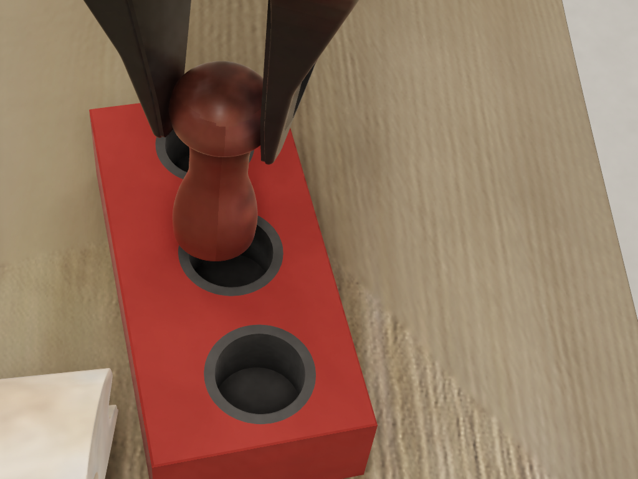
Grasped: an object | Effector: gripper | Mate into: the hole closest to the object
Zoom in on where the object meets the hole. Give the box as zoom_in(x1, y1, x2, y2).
zoom_in(20, 0, 370, 350)
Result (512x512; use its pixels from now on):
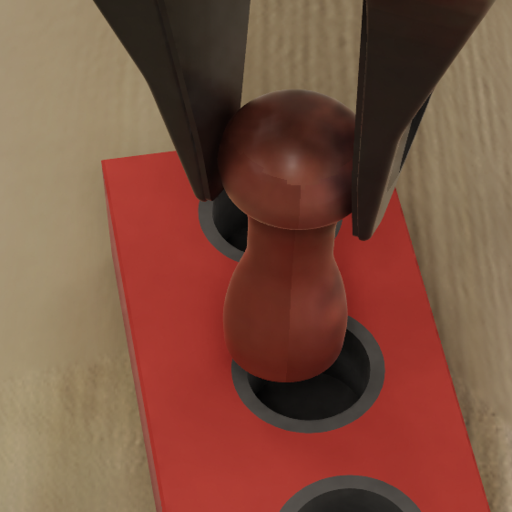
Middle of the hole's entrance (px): (308, 367)
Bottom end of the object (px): (283, 338)
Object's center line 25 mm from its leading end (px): (289, 250)
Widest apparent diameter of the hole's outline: 124 px
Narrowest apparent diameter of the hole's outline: 102 px
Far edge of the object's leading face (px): (285, 294)
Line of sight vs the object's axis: 41 degrees
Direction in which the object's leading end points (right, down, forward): [-0.11, 0.65, 0.75]
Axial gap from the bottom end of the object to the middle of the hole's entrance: 8 mm
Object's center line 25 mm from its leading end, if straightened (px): (285, 261)
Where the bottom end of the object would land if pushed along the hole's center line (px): (283, 361)

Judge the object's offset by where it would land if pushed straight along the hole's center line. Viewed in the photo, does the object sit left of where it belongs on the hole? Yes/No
Yes

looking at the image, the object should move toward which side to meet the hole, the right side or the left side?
the right side

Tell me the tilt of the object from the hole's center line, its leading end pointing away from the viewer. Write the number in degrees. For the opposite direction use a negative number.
-6

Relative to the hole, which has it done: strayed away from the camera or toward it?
away
